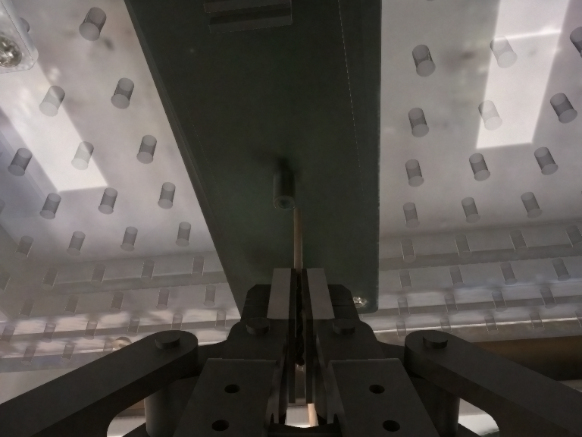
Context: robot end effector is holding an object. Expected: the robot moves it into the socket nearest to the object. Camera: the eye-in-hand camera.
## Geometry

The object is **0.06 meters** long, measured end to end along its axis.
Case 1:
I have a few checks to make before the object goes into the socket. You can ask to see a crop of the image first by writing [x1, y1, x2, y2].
[230, 170, 350, 290]
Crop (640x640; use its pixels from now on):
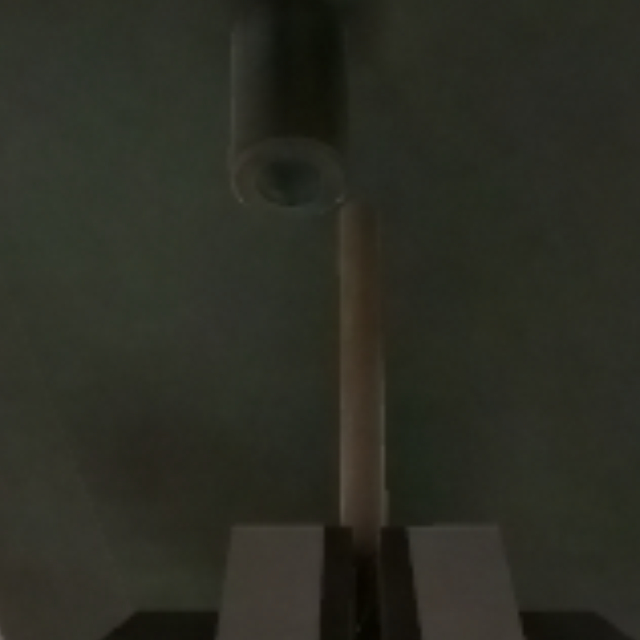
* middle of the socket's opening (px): (290, 182)
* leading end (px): (358, 212)
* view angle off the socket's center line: 47°
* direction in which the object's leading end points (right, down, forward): [0.00, -0.66, 0.75]
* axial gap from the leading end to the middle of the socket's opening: 6.8 mm
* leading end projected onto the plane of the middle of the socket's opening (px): (357, 135)

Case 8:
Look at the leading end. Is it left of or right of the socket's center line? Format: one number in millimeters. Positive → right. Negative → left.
4.4

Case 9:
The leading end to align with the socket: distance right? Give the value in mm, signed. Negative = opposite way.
-4.4

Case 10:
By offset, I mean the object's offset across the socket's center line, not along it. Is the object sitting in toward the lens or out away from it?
in

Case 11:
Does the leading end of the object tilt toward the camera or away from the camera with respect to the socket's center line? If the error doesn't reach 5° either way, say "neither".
away

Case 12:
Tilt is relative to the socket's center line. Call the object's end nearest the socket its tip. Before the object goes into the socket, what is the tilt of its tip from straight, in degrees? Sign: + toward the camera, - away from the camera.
-7°
